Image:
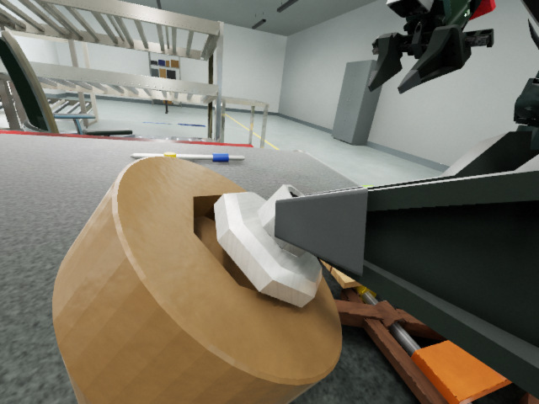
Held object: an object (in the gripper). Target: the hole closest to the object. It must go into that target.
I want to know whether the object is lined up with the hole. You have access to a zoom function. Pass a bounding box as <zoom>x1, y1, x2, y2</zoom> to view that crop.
<zoom>120, 140, 380, 400</zoom>
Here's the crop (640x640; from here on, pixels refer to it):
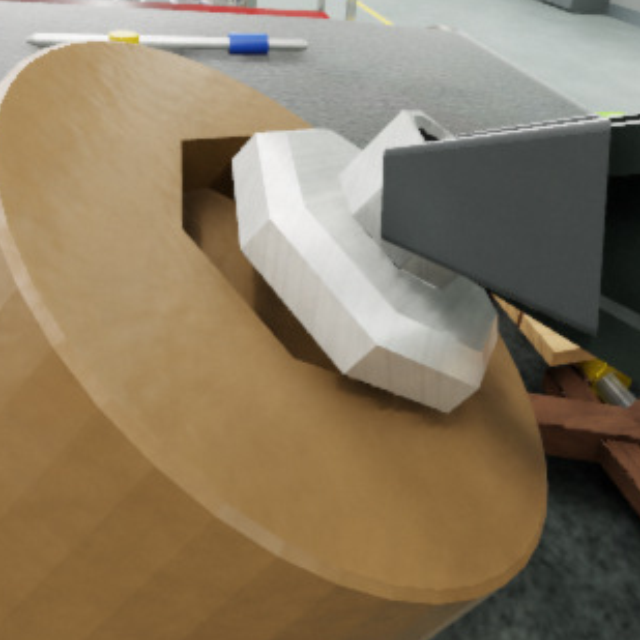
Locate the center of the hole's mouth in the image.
(320, 248)
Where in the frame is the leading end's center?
(356, 265)
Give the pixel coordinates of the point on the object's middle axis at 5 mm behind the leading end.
(378, 244)
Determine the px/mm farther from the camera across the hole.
2.7
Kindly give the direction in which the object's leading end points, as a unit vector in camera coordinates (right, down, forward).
[-0.67, 0.68, 0.28]
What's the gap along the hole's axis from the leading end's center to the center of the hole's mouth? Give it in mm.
3.3 mm
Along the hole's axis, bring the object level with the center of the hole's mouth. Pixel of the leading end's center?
(342, 279)
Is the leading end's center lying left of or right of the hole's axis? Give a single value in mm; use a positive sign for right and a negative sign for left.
6.0
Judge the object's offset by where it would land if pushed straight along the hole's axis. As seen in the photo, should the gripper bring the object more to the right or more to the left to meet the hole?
It should bring it more to the left.
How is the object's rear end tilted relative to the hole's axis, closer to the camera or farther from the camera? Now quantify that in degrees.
1° closer
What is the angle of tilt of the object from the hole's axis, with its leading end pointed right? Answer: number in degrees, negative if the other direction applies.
-2
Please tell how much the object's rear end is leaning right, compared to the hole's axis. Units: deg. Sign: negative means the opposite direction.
2
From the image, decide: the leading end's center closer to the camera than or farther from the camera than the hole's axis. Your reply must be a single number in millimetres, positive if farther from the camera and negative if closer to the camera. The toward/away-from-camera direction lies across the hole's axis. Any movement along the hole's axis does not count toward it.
-2.2
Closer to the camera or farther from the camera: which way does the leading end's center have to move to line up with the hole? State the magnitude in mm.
2.2 mm farther
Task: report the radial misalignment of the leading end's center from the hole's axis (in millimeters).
6.4
